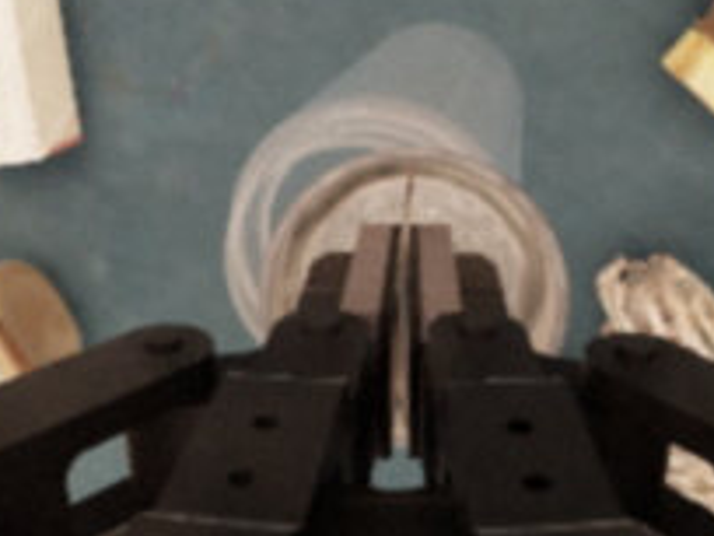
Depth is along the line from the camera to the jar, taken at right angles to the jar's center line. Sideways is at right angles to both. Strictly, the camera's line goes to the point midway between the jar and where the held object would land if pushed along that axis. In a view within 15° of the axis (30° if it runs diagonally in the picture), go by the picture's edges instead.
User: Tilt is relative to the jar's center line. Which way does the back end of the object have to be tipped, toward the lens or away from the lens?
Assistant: Away from the lens
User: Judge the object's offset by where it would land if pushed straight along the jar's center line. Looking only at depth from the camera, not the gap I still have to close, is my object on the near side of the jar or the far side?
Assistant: It's on the near side.
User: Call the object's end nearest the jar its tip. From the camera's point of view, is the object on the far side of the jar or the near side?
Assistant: The near side
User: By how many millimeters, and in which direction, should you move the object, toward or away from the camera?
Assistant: 12.9 mm away from the camera
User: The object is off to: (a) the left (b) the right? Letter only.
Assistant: b
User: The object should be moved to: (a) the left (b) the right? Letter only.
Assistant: a
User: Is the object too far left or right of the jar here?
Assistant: right
